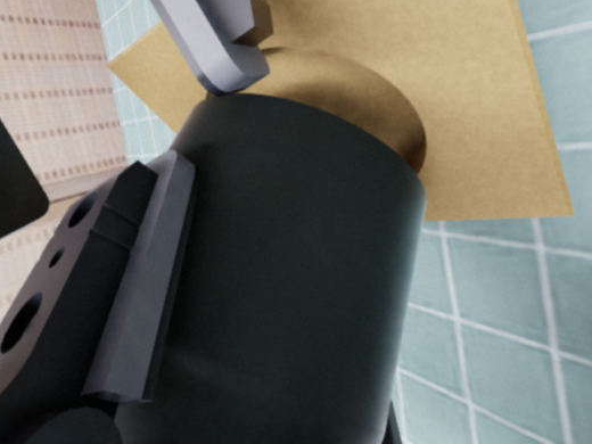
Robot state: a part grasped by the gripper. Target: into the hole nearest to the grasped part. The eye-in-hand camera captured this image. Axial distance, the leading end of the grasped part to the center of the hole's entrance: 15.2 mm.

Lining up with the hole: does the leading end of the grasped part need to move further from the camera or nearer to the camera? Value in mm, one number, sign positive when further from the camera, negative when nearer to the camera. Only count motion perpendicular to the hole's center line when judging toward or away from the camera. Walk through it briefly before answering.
Leading end at (292, 175), hole at (303, 143)
Gap along the axis ≈ 15.2 mm
Pushed straight in, it lands at (304, 141)
Its miss has a component of 1.3 px nearer to the camera
Scale that way ≈ 1.81 px/mm
Offset = 1.3 / 1.81 = 0.7 mm
Final answer: 0.7
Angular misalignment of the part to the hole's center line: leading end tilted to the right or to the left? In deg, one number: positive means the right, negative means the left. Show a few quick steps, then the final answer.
Leading end at (292, 175)
50 mm back along its center line: (223, 357)
If it were straight, that would be at (231, 361)
The difference has a component of 10.0 px to the left
At about 4.5 px/mm, that's 10.0 / 4.5 = 2.2 mm
Its tail end leans asin(2.2 / 50) = 3° that way, so its leading end points to the right
Final answer: 3
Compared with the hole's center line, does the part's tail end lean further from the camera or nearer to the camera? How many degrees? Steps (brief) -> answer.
If it were straight, the part would be seen about 56° from end-on
It's seen about 66° from end-on
Its tail end leans 66 - 56 = 10° further from the camera, so its leading end points nearer to the camera
Final answer: Further, 10°
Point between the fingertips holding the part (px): (265, 245)
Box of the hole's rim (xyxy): [204, 46, 426, 206]
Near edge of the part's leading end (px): (314, 107)
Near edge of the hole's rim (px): (333, 52)
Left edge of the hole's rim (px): (204, 109)
